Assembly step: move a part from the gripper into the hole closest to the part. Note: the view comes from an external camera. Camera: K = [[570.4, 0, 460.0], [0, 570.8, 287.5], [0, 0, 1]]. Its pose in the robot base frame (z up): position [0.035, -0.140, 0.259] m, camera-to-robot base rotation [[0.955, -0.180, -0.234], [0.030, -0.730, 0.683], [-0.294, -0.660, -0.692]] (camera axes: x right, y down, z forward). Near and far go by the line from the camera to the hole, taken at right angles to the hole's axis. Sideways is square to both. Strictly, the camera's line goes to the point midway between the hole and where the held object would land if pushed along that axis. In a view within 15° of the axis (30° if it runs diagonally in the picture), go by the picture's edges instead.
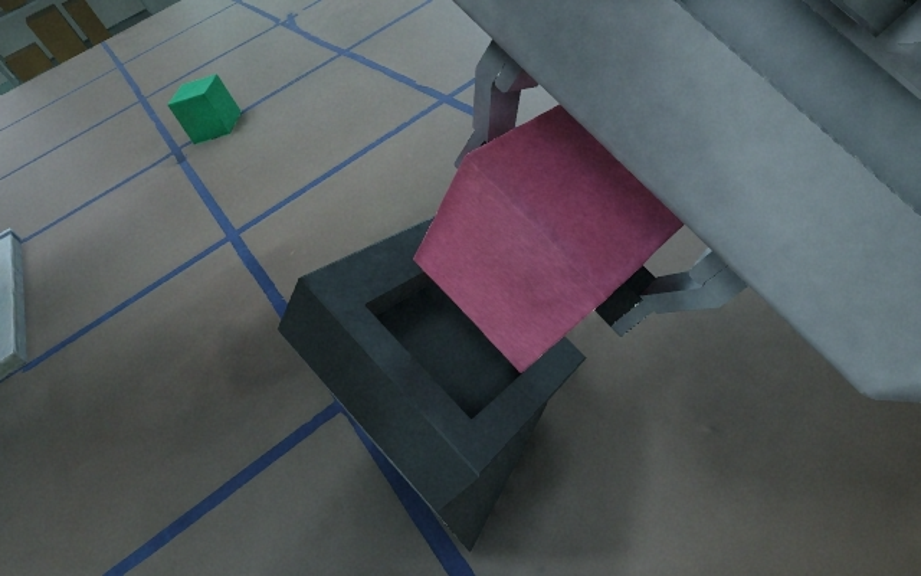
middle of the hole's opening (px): (463, 327)
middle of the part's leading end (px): (514, 278)
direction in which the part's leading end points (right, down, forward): [-0.32, 0.49, 0.81]
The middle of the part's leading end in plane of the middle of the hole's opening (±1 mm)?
no
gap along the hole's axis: 34.5 mm
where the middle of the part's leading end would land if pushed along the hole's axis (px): (474, 327)
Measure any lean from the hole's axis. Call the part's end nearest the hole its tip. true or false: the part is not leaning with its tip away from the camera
false
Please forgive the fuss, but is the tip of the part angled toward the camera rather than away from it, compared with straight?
No
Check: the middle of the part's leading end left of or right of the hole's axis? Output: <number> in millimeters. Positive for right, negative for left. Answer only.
+3.5
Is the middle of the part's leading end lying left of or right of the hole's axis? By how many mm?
right, 3.5 mm
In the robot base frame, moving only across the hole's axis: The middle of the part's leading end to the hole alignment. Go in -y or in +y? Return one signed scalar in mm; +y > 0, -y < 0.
-2.3
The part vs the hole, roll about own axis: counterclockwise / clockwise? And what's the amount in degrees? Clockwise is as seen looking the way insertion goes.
0°
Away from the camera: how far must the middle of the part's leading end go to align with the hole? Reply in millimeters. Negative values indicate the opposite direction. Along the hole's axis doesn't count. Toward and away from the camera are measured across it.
-4.5
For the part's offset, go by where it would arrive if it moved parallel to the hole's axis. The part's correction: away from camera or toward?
Toward the camera.
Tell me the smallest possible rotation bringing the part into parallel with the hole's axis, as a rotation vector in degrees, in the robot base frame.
[-8, 7, 7]
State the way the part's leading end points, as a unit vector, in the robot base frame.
[-0.59, 0.18, -0.79]
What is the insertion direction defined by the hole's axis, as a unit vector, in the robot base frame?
[-0.69, 0.00, -0.72]
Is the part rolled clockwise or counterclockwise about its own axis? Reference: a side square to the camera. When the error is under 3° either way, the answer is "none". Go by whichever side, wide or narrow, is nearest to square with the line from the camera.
clockwise
